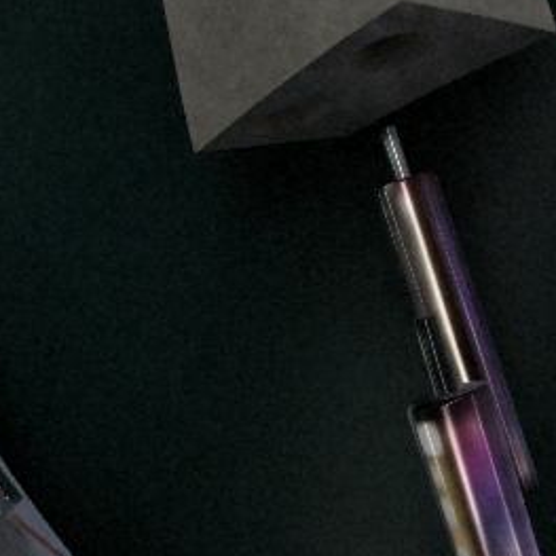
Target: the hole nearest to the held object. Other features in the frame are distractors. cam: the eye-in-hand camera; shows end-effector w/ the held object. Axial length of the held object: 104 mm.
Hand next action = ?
Tilt the held object's rear end 4 deg further from the camera, pivoting on its leading end. Shift the held object 5.4 mm to the right and 3.2 mm nearer to the camera. Then slide it straight in.
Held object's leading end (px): [424, 316]
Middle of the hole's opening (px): [393, 53]
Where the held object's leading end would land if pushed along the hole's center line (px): [354, 72]
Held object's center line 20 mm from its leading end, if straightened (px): [467, 458]
